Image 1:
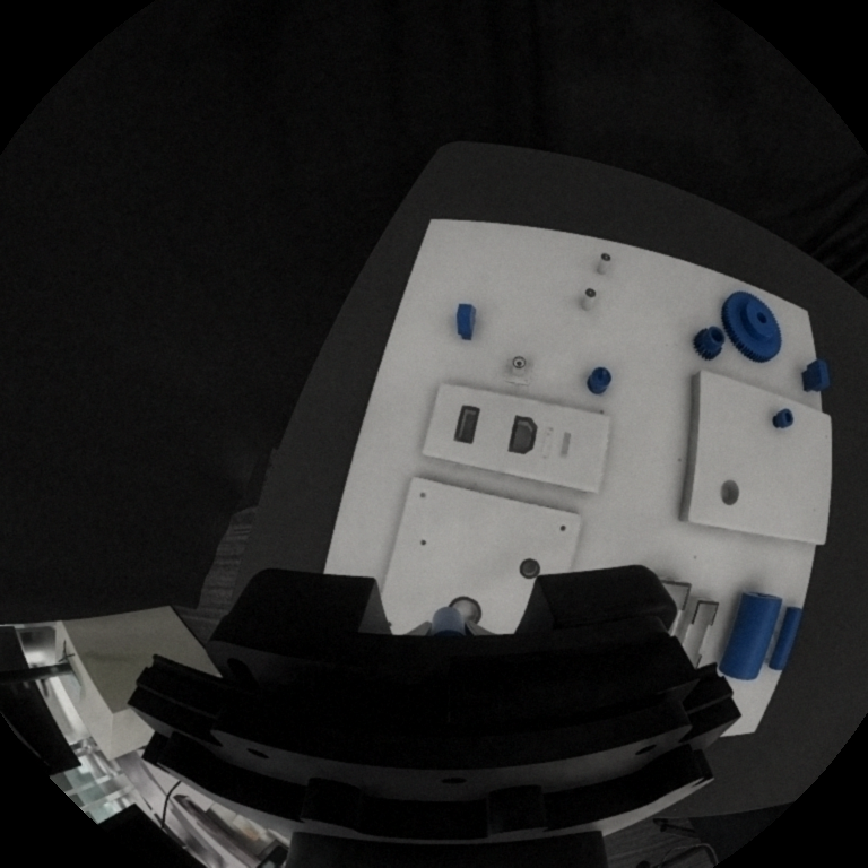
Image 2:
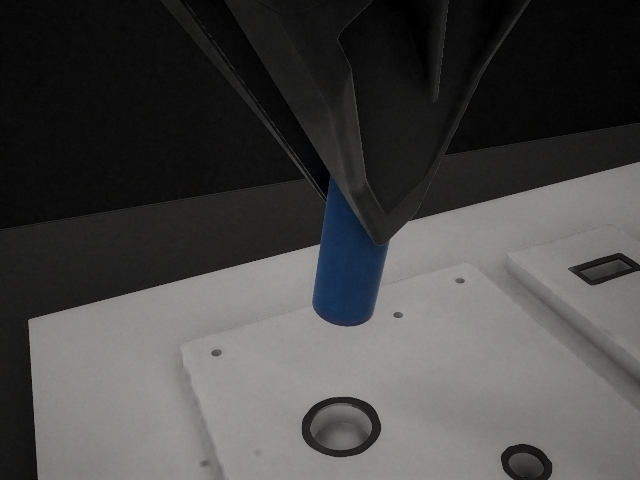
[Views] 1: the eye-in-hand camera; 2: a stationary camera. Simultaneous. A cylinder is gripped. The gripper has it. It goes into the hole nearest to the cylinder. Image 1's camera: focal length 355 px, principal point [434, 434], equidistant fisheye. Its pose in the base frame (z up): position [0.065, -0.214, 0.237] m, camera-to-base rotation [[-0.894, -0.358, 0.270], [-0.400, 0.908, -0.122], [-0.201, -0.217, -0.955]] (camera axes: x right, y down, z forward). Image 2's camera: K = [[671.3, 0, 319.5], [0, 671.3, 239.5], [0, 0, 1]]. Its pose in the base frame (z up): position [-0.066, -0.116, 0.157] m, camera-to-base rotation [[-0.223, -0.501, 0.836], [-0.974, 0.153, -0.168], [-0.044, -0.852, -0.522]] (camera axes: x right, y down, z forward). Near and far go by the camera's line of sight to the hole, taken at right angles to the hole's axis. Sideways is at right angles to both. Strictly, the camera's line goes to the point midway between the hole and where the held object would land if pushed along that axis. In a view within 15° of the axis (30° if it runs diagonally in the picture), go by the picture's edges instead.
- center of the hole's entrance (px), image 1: [464, 613]
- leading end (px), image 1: [447, 620]
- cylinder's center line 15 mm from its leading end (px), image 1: [447, 627]
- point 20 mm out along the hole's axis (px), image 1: [460, 622]
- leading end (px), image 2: [343, 305]
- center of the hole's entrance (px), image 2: [340, 425]
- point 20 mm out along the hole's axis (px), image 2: [338, 371]
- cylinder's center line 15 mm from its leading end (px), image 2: [351, 260]
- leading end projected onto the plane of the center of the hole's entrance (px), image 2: [346, 406]
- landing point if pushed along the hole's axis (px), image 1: [457, 604]

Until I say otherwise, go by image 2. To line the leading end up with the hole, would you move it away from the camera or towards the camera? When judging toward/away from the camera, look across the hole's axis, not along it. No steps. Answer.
towards

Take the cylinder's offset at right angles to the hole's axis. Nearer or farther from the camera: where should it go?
nearer

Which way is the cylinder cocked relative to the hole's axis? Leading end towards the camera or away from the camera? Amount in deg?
6° away

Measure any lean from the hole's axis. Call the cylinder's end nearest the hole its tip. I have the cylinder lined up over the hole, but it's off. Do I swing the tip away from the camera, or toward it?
Toward the camera.
